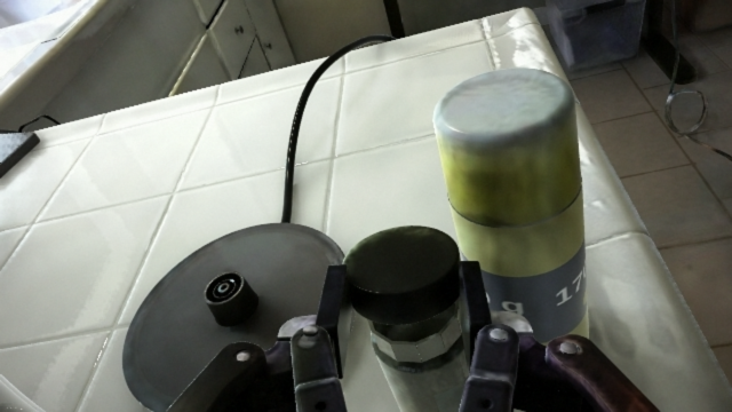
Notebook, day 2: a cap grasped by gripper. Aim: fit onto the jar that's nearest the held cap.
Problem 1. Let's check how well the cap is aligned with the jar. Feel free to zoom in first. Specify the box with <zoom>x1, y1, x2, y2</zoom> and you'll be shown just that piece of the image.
<zoom>330, 180, 540, 390</zoom>
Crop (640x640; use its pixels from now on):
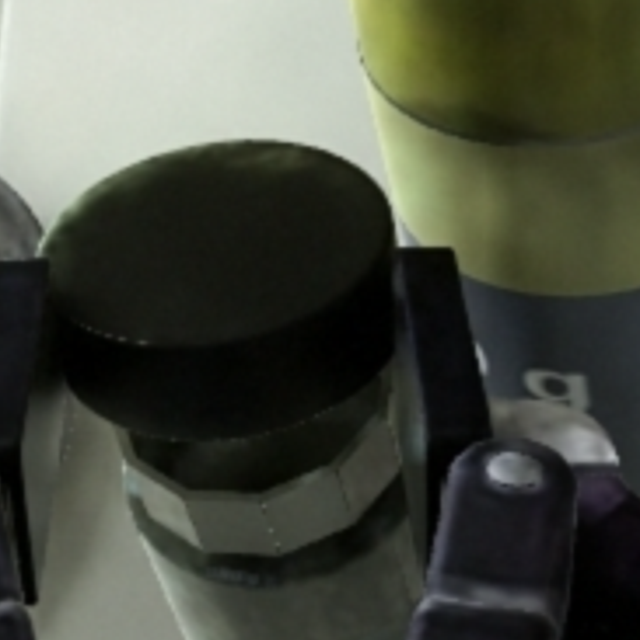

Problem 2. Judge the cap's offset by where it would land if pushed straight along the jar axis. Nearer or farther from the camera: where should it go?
farther

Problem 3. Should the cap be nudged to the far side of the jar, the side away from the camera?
Yes

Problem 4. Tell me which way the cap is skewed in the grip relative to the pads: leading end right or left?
Right

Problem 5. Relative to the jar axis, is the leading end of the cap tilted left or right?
Left

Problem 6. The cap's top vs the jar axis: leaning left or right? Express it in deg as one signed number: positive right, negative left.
+5

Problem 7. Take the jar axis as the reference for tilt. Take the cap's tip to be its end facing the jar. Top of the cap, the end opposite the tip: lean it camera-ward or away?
Camera-ward

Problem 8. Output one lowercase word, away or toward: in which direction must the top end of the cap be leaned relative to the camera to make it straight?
toward
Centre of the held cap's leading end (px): [230, 326]
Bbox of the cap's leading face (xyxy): [59, 225, 407, 445]
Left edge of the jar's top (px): [110, 428]
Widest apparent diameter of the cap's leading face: 353 px
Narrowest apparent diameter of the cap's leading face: 212 px
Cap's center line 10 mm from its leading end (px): [216, 262]
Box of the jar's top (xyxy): [110, 274, 394, 503]
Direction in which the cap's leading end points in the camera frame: [0.21, 0.85, 0.47]
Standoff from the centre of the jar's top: 13.0 mm
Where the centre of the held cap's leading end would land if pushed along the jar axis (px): [253, 392]
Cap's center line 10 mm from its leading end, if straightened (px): [212, 272]
